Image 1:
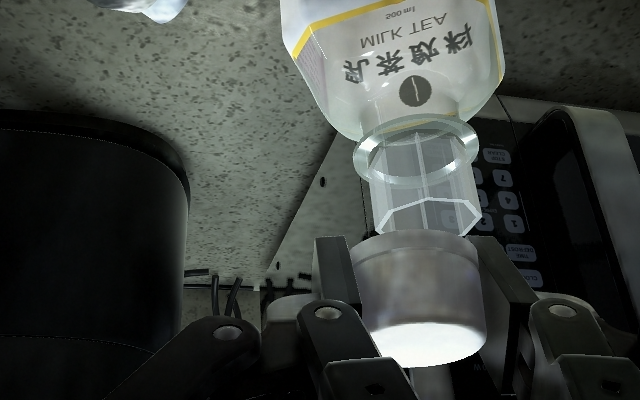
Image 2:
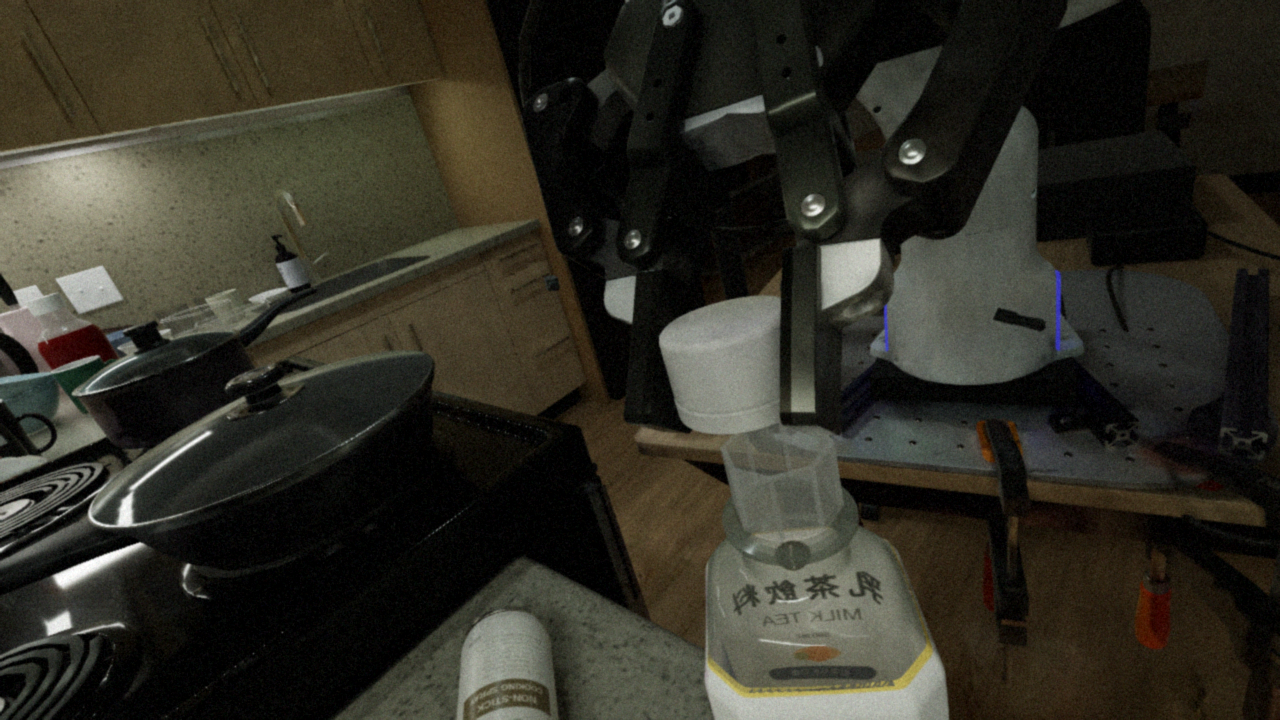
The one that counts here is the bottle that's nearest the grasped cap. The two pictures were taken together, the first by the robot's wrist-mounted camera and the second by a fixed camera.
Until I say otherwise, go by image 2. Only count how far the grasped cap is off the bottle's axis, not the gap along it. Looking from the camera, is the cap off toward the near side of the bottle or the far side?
Far side

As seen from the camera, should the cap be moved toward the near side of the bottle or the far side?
near

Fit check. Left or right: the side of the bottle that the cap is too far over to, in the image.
Left

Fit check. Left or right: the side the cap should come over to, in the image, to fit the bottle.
Right

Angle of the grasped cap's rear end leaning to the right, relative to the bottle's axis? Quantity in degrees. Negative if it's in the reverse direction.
-3

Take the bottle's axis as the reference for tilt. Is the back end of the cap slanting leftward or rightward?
It slants leftward.

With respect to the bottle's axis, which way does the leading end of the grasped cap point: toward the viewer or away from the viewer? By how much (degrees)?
toward, 1°

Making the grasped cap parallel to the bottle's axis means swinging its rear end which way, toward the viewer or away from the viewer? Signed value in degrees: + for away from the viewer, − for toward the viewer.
-1
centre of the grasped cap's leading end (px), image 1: [409, 258]
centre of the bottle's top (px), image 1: [428, 223]
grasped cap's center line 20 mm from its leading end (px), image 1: [417, 339]
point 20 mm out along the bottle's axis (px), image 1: [441, 298]
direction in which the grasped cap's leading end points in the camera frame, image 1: [-0.02, -0.87, 0.50]
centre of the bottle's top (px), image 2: [775, 445]
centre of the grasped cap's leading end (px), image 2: [744, 401]
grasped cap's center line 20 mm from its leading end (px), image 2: [723, 326]
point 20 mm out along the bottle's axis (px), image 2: [760, 370]
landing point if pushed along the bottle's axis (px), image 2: [751, 437]
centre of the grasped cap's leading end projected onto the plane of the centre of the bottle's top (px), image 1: [403, 220]

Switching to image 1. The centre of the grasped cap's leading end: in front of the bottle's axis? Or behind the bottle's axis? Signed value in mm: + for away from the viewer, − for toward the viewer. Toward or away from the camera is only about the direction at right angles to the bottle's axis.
-3.8

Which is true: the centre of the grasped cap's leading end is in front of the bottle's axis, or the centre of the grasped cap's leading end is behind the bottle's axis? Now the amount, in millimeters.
in front, 3.8 mm
